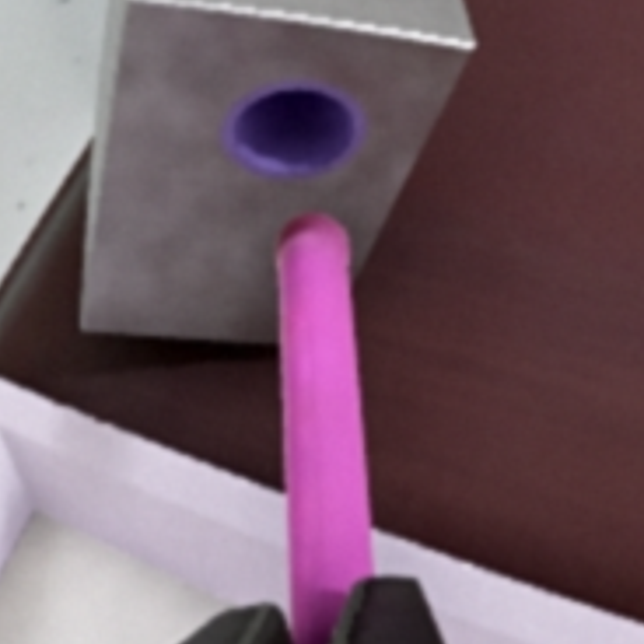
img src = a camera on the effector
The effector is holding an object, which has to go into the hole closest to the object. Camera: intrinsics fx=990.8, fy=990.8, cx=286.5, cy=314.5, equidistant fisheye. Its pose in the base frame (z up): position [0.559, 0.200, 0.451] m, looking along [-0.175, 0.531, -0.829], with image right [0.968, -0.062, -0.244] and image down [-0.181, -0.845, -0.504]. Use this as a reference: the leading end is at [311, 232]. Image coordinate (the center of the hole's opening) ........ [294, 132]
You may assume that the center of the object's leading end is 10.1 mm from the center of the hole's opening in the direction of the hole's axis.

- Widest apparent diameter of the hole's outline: 123 px
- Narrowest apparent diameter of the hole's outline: 82 px
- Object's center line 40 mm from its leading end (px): [331, 575]
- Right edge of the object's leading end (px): [347, 230]
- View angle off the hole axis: 47°
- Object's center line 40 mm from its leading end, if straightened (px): [344, 596]
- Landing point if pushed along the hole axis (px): [304, 162]

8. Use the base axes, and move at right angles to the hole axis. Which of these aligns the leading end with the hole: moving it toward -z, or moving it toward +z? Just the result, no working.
+z

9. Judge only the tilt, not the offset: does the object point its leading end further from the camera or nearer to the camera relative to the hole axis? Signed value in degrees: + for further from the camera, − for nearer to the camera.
8

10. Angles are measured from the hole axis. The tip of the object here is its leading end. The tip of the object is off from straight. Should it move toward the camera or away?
toward

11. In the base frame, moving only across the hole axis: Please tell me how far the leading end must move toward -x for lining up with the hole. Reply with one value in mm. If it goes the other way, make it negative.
-0.1

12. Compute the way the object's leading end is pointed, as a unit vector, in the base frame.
[0.00, 0.99, -0.14]

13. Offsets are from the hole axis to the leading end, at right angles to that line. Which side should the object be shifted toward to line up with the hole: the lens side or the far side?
the lens side

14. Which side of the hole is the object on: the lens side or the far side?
the far side

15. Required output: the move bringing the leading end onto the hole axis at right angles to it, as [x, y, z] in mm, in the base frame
[0.1, 0.0, 5.2]

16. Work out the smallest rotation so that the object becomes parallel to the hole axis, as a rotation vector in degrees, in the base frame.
[8, 0, 0]

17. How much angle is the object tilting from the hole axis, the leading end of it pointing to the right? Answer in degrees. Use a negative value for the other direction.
1
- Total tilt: 8°
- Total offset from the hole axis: 5.2 mm
